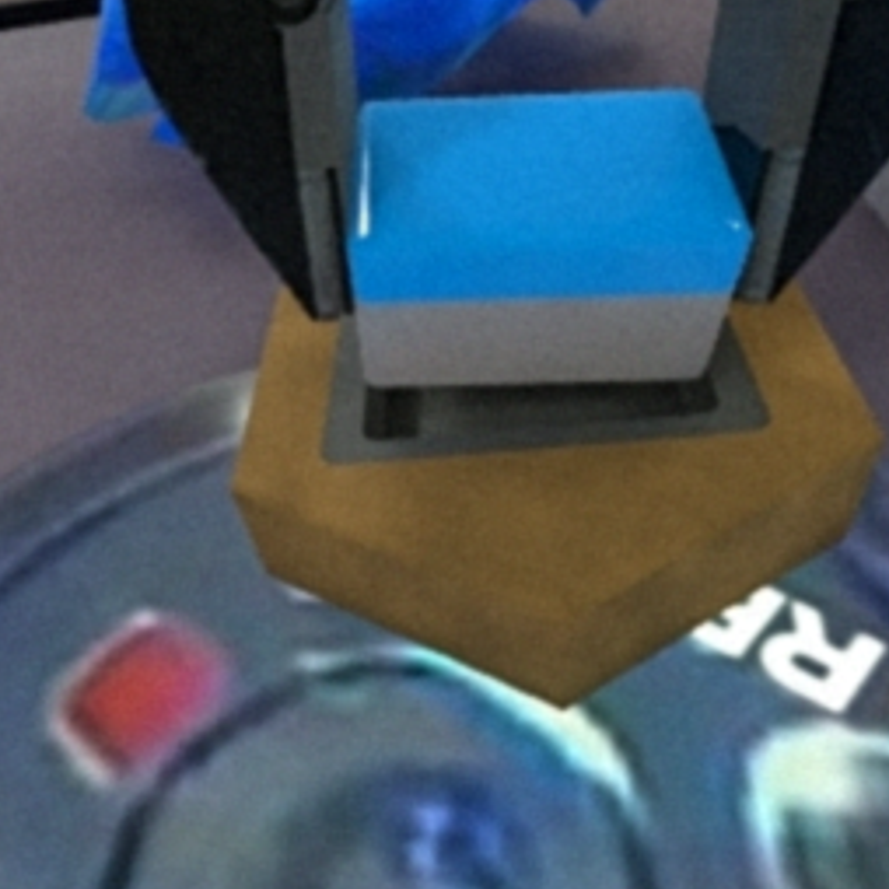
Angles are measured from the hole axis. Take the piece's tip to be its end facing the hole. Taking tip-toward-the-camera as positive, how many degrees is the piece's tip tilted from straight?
-8 degrees

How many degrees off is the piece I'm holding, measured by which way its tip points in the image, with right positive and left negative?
-6°
